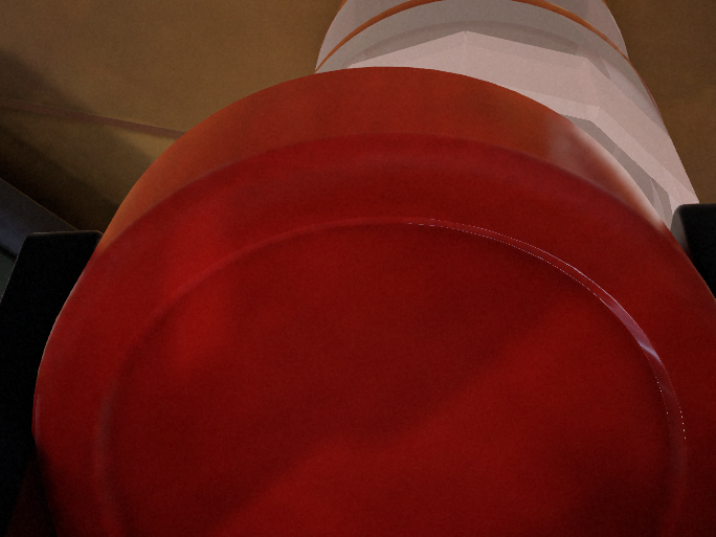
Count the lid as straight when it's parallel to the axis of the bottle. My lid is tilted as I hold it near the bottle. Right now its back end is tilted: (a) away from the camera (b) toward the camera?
b
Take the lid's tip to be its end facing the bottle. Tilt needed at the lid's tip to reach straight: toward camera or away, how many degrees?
Toward, 3°
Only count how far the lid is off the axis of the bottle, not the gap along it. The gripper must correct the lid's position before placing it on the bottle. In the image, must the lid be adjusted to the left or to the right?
To the right
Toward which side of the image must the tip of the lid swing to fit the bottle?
Right
